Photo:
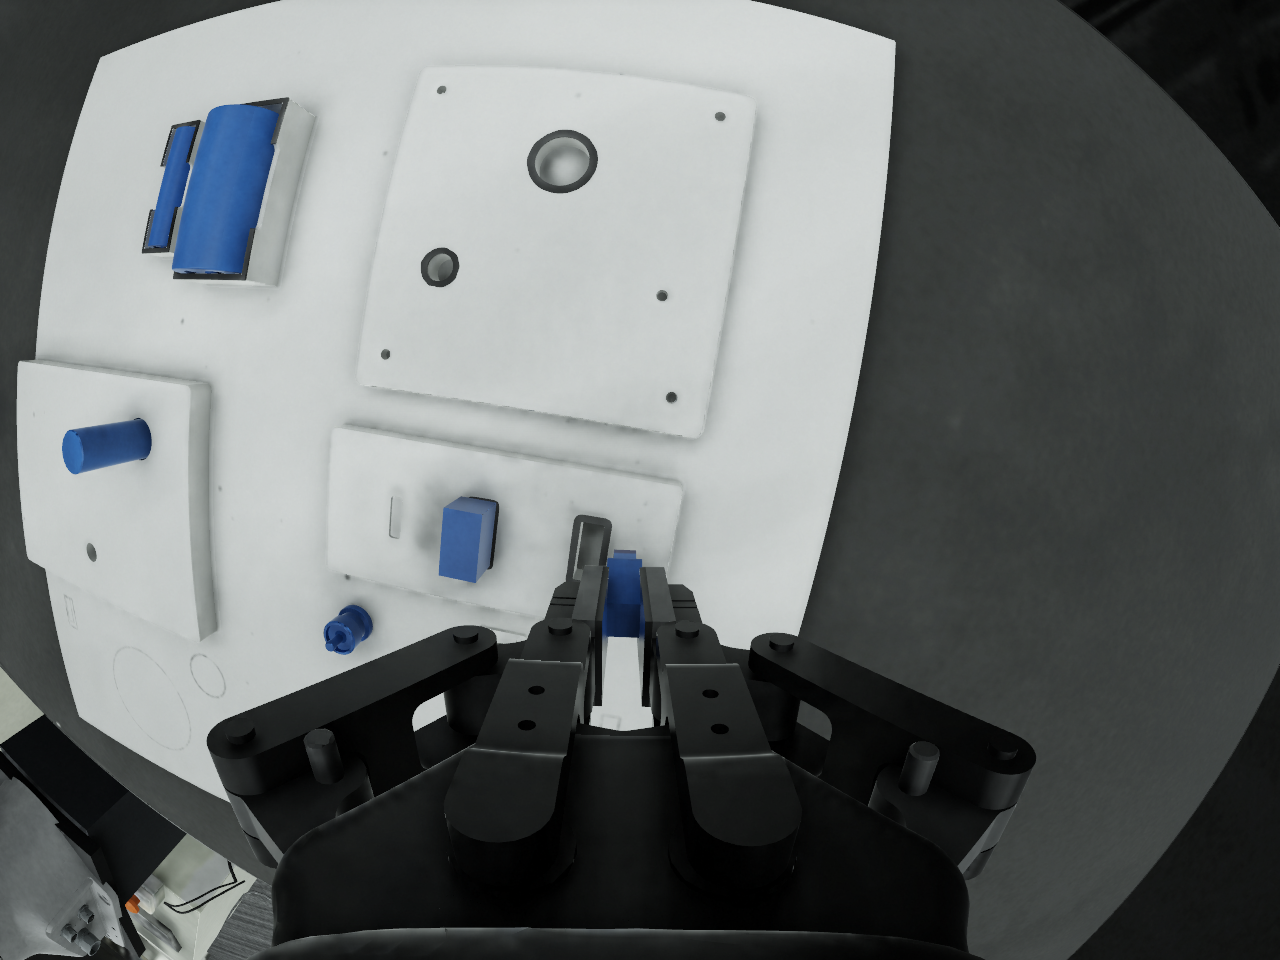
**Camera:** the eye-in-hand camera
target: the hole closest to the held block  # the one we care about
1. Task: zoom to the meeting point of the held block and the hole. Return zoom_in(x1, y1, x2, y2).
zoom_in(550, 450, 750, 650)
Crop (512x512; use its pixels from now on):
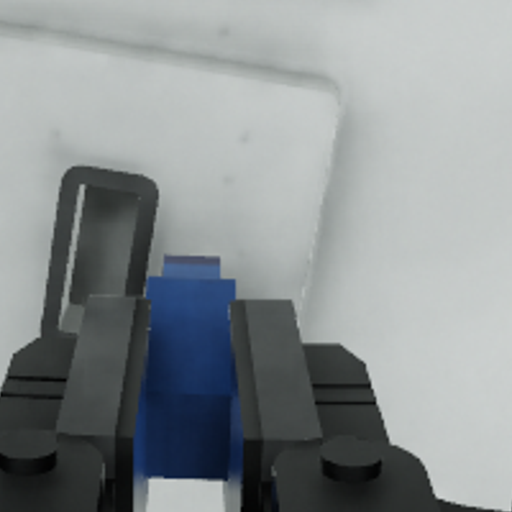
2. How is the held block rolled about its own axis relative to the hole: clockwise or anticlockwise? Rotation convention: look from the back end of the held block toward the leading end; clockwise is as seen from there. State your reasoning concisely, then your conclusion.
Across its leading end, its midline runs from (161, 325) to (217, 328)
Matched to the hole, that would run from (161, 322) to (216, 331)
So it's rolled about 7° anticlockwise
Final answer: anticlockwise
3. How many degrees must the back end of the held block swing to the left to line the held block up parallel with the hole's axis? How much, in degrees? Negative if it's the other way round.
3
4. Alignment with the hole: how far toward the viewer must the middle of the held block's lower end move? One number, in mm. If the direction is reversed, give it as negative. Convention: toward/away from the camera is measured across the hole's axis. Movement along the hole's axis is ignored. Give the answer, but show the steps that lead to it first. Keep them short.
Leading end at (189, 327), hole at (98, 264)
Gap along the axis ≈ 9.7 mm
Pushed straight in, it lands at (192, 299)
Its miss has a component of 14.8 px away from the viewer
Scale that way ≈ 7.8 px/mm
Offset = 14.8 / 7.8 = 1.9 mm
Final answer: 1.9
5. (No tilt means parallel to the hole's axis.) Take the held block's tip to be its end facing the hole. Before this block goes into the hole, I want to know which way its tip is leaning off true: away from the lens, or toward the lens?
Toward the lens
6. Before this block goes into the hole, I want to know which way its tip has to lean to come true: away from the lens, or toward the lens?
Away from the lens
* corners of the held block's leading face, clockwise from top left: (163, 254), (220, 256), (213, 396), (158, 394)
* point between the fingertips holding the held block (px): (188, 408)
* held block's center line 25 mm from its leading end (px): (186, 431)
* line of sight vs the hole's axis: 19 degrees
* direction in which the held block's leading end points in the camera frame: [-0.02, -0.26, 0.97]
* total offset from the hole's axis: 12.1 mm
